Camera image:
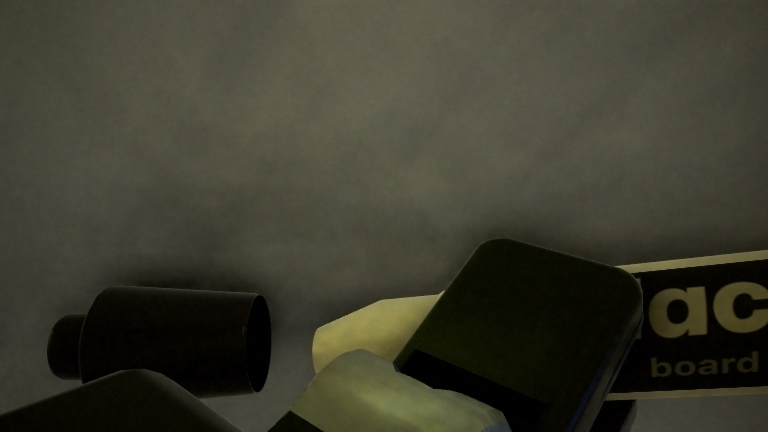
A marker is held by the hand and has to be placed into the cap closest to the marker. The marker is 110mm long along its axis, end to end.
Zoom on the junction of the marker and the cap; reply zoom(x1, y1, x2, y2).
zoom(220, 242, 410, 432)
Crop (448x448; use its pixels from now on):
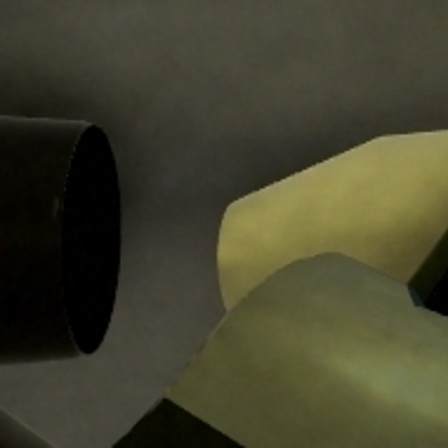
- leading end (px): (240, 264)
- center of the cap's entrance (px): (88, 237)
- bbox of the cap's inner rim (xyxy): [55, 125, 116, 354]
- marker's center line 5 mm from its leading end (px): (315, 258)
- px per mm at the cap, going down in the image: 15.9
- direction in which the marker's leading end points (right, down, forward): [-0.97, 0.12, 0.23]
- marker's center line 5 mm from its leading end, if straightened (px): (318, 262)
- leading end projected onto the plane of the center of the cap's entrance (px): (86, 267)
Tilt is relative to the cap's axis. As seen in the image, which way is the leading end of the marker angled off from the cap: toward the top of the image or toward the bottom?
bottom
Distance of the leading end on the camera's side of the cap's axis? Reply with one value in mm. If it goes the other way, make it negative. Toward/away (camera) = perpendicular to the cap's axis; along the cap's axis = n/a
+0.1
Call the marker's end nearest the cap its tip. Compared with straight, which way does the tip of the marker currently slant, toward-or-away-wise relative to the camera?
Away from the camera
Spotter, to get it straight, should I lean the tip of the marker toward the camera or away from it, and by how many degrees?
Toward the camera, 11°
